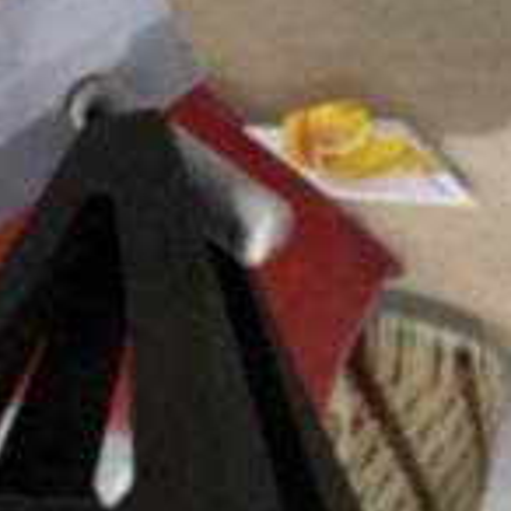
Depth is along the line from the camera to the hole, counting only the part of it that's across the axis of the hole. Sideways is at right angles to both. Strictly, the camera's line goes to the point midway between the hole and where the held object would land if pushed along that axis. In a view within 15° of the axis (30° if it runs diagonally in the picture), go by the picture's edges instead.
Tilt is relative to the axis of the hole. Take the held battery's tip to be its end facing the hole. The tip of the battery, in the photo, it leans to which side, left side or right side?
left
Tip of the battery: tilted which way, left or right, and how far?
10° to the left
